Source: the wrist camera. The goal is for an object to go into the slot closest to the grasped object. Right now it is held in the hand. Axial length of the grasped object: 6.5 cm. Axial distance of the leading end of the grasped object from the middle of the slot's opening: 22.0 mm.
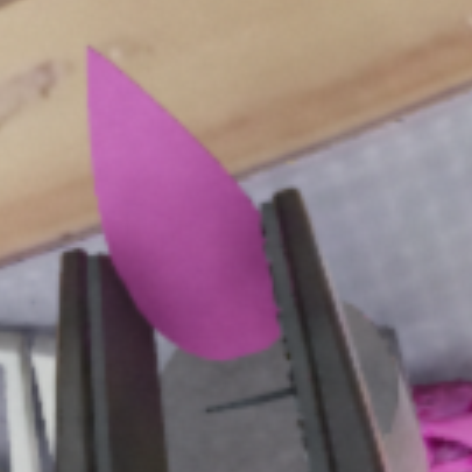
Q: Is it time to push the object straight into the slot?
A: Not yet. Swing the object's tail end 12° down in the image, pivoting on its leading end. Shift the object 2.0 mm left and 1.8 mm up in the image. Then push it straight in.

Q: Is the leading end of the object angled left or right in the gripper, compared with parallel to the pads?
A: right

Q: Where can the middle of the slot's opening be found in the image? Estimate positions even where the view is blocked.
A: [268, 397]

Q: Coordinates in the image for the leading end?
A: [244, 354]

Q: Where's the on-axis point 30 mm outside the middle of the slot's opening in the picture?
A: [219, 327]

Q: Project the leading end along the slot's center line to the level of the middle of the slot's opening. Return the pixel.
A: [278, 403]

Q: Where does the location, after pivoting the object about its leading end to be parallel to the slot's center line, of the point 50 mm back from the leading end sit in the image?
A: [127, 180]
